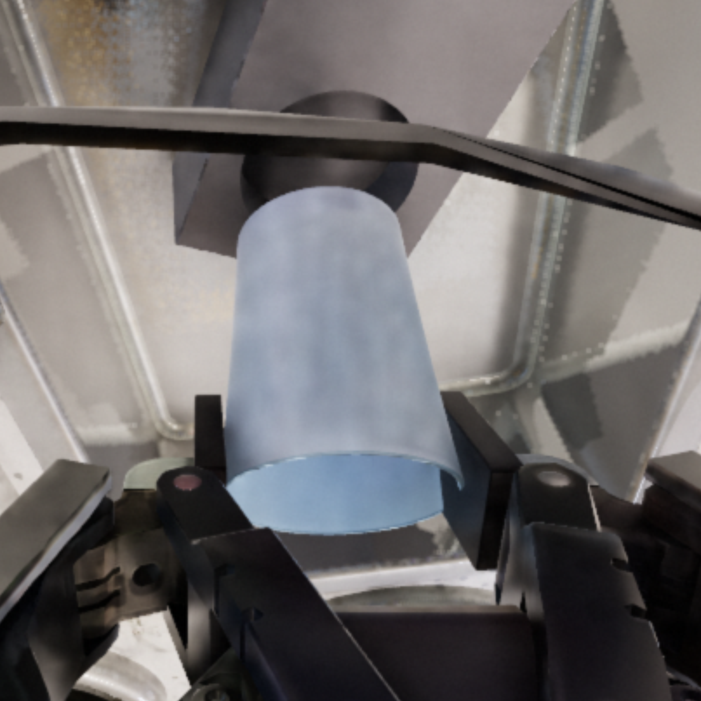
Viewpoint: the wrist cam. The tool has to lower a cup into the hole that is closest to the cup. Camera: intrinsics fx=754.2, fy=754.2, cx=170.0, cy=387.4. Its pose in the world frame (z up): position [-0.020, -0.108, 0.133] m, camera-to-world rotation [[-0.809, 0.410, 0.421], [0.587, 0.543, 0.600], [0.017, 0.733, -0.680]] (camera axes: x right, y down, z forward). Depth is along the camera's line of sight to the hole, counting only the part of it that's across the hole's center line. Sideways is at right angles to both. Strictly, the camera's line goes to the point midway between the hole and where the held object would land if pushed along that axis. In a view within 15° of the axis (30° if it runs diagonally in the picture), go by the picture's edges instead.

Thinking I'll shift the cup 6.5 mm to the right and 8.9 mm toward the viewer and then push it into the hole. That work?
Not yet. Tilt the cup's back end 8 degrees to the right and 13 degrees toward the viewer, pivoting on its leading end. Then make that move, and slide it straight in.
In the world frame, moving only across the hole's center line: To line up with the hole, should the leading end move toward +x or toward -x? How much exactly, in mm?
-x, 8.6 mm
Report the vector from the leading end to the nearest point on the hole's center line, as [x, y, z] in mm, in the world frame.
[-8.6, -6.9, 0.0]
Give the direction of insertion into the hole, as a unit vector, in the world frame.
[0.00, 0.00, -1.00]
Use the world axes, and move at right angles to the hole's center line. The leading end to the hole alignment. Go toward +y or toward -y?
-y
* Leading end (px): (317, 239)
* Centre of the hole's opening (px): (328, 175)
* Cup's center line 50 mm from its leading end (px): (332, 425)
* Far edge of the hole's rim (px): (346, 243)
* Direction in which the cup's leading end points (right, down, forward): [0.03, -0.88, 0.47]
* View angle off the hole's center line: 34 degrees
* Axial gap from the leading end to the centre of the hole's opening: 11.2 mm
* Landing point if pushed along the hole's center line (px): (310, 212)
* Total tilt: 15 degrees
